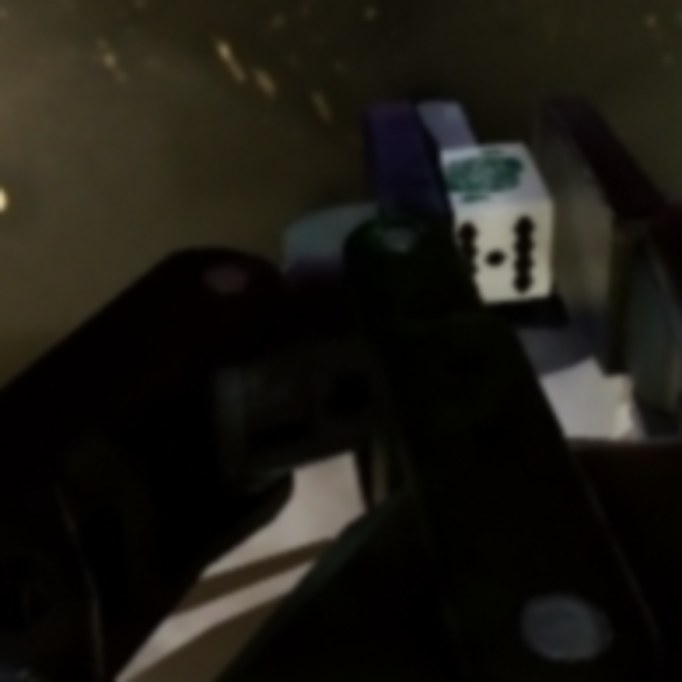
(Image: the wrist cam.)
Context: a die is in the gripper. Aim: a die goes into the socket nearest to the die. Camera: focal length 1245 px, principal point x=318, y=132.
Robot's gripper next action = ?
Turn the die 4° clockwise, as seen from its tail end. Then guide it straight in.

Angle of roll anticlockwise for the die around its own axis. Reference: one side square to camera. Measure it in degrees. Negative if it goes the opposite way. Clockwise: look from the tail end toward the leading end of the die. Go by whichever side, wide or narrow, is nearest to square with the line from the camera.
14

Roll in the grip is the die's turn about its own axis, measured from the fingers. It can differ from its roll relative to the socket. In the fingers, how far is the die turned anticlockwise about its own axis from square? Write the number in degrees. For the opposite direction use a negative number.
3

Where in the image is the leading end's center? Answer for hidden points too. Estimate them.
x=481, y=270

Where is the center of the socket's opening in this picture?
x=483, y=284

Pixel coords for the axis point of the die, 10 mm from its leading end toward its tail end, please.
x=483, y=211

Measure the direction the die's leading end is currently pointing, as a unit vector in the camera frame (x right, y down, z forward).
[0.05, 0.86, 0.51]

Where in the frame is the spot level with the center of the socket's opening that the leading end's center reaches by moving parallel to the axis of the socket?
x=481, y=283

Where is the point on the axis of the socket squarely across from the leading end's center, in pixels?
x=484, y=270

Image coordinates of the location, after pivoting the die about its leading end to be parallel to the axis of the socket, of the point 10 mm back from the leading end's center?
x=484, y=211

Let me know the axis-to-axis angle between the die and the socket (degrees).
1
